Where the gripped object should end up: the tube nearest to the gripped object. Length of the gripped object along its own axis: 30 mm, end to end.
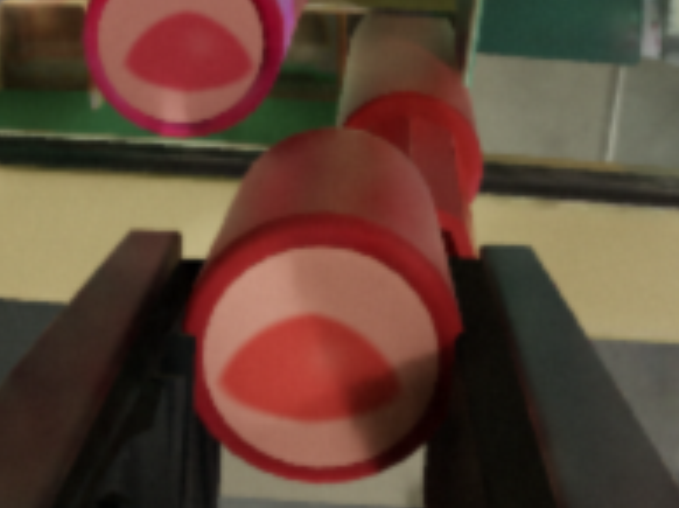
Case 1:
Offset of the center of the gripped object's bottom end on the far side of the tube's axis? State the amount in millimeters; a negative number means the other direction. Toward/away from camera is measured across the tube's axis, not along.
-6.0
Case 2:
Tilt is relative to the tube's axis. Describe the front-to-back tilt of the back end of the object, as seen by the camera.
Leaning toward the camera
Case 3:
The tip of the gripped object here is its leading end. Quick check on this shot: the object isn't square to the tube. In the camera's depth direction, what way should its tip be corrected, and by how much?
Toward the camera, 7°
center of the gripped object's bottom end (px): (333,227)
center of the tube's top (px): (407,266)
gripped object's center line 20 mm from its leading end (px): (325,305)
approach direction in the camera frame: [0.03, -0.41, 0.91]
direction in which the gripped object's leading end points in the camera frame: [0.00, -0.30, 0.96]
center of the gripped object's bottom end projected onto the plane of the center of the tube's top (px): (337,200)
